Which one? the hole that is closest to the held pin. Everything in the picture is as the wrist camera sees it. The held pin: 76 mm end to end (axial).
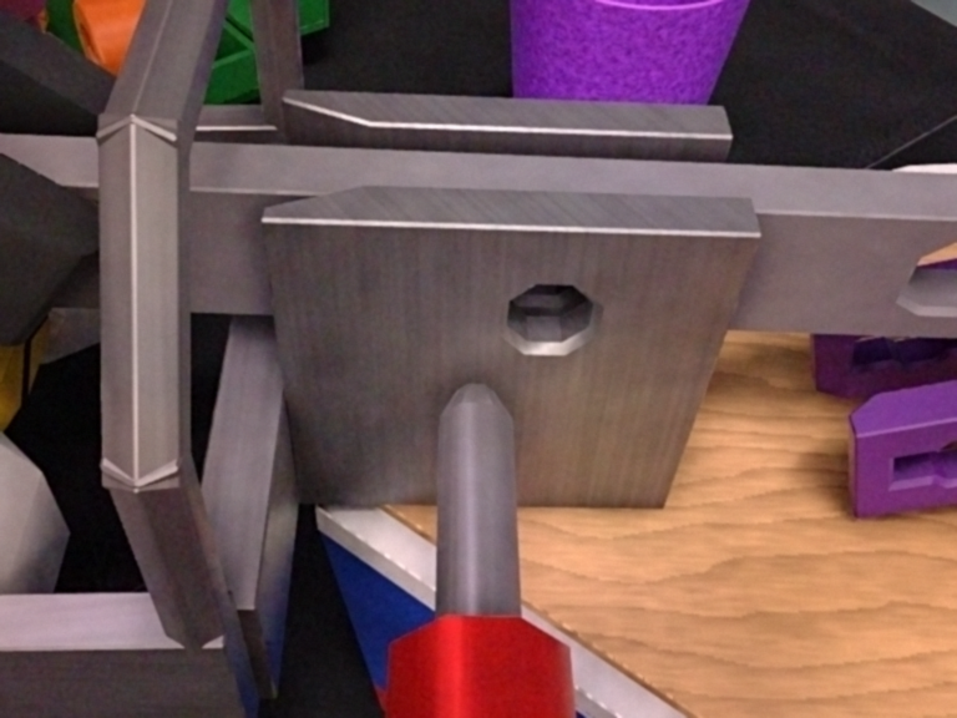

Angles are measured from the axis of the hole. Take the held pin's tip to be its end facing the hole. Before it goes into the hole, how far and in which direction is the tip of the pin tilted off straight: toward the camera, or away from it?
5° away from the camera
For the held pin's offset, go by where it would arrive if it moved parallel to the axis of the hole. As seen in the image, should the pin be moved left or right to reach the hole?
Right
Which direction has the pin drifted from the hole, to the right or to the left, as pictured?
It has drifted to the left.
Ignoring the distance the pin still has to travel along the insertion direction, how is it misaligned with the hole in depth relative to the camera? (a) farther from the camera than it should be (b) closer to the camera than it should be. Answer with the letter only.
a
